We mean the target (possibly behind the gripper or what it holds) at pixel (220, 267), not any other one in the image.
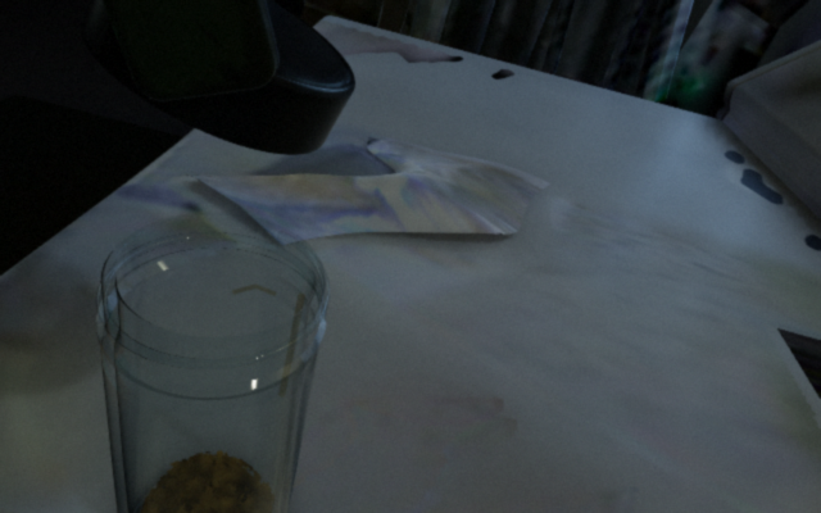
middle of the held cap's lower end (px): (216, 79)
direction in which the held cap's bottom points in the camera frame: [-0.53, 0.72, 0.44]
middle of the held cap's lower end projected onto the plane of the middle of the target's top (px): (214, 212)
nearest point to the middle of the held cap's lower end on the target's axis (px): (224, 124)
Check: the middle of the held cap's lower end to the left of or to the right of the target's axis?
left
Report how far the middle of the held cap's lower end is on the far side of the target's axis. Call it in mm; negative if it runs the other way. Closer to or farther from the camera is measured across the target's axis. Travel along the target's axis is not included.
20.8
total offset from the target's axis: 20.8 mm
